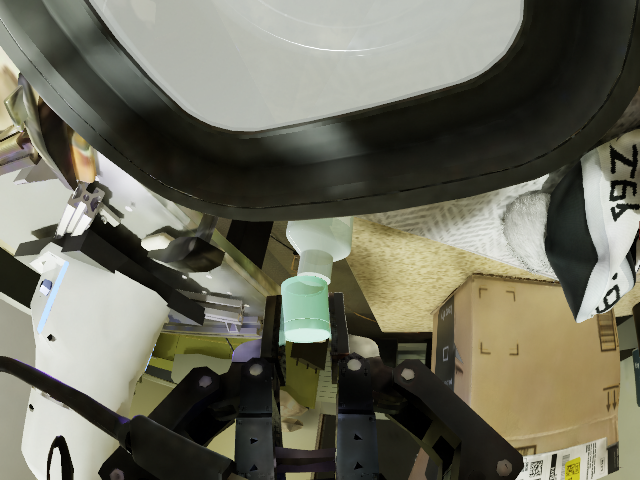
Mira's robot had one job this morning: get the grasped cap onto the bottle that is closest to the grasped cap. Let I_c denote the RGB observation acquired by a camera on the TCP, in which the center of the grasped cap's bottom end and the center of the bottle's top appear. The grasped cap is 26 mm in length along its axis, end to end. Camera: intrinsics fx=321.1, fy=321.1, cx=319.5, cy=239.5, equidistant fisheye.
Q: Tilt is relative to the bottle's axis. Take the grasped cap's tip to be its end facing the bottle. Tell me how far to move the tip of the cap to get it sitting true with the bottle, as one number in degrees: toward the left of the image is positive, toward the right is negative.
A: -10°
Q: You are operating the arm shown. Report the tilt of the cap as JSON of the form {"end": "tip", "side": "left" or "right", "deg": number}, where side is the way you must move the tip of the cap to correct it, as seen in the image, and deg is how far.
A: {"end": "tip", "side": "right", "deg": 10}
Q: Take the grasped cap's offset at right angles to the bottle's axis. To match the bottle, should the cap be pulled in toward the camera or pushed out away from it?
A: Pushed out
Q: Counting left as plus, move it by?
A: -4 mm
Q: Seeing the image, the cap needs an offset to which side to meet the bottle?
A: The right
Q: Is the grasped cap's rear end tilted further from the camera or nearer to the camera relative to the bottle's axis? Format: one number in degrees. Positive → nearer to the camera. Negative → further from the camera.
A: 4
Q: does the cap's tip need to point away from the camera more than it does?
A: no
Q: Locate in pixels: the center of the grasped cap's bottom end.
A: [304, 285]
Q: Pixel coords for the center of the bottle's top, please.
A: [313, 279]
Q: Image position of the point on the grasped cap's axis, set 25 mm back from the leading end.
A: [306, 335]
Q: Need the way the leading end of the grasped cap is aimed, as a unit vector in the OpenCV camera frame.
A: [-0.05, -0.83, 0.55]
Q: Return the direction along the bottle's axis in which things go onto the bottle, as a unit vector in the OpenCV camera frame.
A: [0.13, -0.85, 0.51]
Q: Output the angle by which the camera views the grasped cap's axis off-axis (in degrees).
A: 64°
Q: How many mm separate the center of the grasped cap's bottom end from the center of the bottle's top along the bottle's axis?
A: 8 mm
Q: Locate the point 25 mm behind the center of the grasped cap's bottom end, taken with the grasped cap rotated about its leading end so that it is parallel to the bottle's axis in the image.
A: [296, 335]
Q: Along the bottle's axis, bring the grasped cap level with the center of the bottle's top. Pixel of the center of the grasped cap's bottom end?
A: [306, 271]
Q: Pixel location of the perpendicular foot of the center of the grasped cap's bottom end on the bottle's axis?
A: [311, 293]
